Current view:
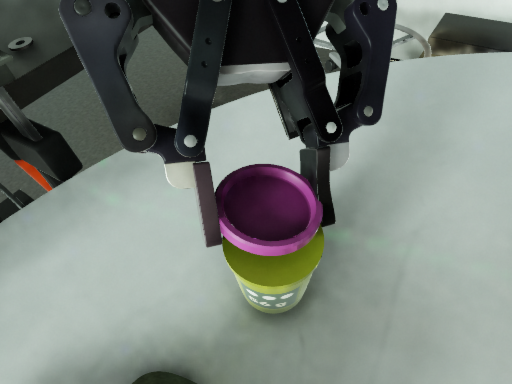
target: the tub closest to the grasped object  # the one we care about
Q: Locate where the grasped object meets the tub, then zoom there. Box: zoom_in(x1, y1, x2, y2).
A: zoom_in(160, 120, 370, 330)
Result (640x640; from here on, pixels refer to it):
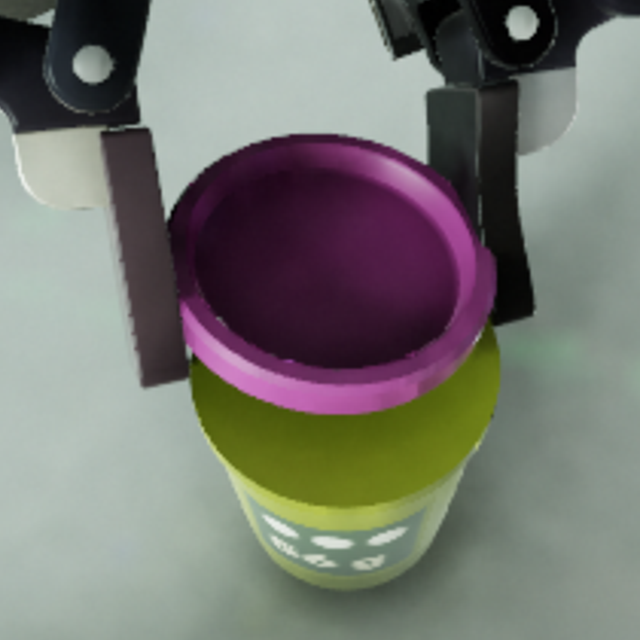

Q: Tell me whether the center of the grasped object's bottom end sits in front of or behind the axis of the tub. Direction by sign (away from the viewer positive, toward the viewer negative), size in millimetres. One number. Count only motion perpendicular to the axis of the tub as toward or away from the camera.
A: 12.2

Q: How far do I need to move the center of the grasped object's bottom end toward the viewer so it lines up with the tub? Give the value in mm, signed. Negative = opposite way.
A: 12.2

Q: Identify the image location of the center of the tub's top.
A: (343, 357)

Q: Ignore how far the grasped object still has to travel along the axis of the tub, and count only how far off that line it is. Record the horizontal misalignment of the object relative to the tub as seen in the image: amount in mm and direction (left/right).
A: 1.4 mm left

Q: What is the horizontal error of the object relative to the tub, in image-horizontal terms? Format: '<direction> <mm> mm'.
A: left 1.4 mm

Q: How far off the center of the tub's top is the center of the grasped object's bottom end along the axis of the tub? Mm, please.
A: 5.2 mm

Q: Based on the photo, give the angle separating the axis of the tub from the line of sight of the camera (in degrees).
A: 30

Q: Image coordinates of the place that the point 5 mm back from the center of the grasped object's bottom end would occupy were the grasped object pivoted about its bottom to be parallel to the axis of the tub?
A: (323, 252)

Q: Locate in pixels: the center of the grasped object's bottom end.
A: (325, 272)

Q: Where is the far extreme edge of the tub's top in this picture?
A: (330, 233)

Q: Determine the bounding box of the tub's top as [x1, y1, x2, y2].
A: [189, 234, 498, 507]

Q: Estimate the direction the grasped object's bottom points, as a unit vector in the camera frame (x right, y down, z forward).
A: [-0.08, 0.66, 0.75]

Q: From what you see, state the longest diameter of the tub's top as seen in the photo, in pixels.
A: 310

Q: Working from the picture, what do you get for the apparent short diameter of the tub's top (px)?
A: 272

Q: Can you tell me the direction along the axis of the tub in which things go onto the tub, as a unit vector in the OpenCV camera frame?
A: [0.09, 0.62, 0.78]

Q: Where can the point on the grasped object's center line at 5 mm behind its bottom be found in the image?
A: (329, 251)
